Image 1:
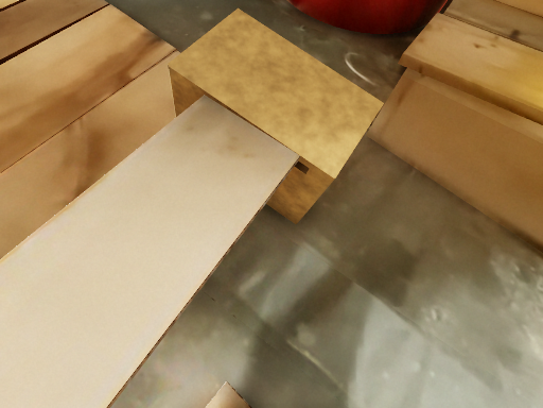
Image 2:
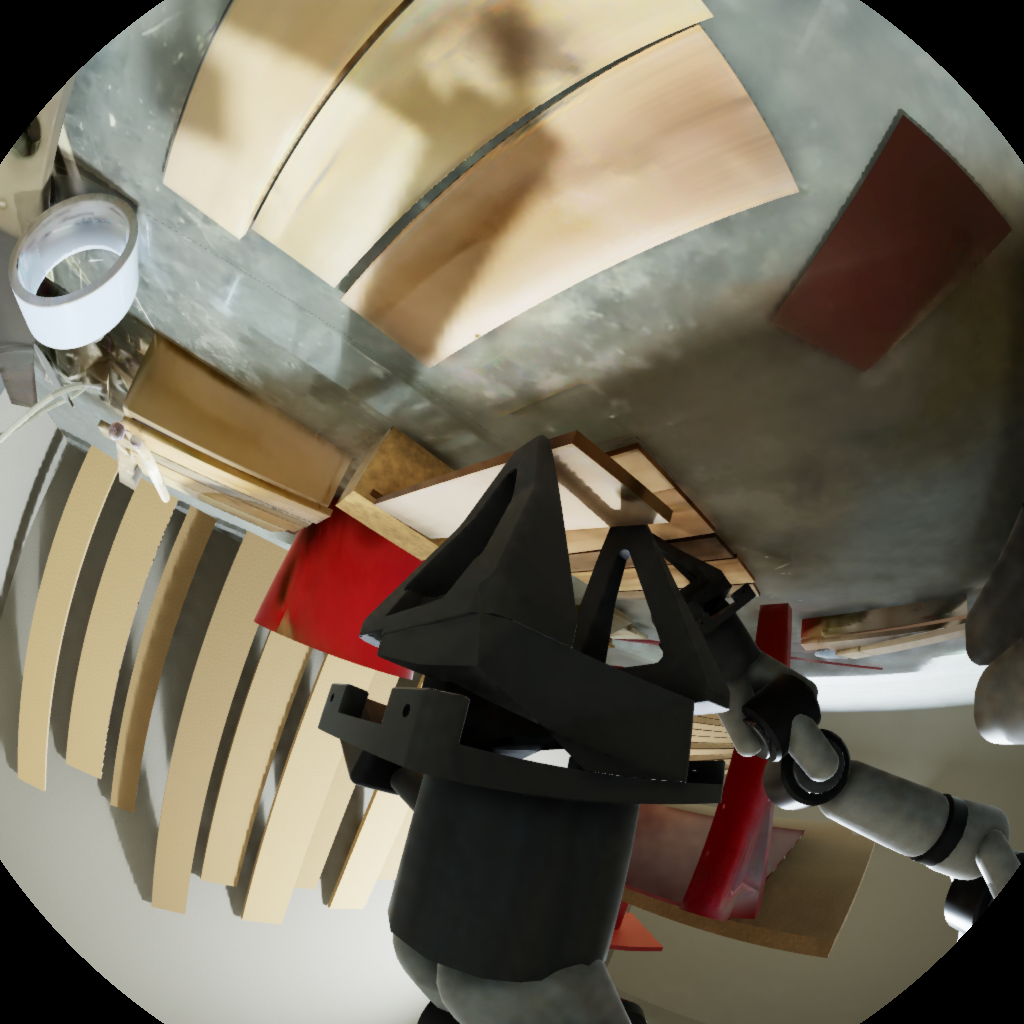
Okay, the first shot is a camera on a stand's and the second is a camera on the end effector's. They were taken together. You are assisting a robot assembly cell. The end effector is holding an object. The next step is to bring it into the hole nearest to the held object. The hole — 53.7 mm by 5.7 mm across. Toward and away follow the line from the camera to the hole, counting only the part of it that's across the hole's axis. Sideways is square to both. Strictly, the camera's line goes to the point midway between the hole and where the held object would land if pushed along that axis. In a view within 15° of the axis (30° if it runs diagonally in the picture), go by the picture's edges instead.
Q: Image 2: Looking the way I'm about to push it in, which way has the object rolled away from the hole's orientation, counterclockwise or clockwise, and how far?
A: Counterclockwise, 2.0°.
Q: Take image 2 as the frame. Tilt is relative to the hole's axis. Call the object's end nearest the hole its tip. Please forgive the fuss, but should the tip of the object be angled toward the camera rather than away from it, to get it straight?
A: Yes
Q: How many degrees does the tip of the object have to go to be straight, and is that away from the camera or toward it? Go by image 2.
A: 7.4°, toward the camera
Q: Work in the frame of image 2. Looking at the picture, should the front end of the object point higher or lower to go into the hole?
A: lower
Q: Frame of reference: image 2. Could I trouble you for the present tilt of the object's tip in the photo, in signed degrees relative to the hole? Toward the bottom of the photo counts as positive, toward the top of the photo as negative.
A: -3.7°
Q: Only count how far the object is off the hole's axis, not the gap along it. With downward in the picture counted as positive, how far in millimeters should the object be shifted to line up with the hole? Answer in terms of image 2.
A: -7 mm
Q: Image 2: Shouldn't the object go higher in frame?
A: Yes
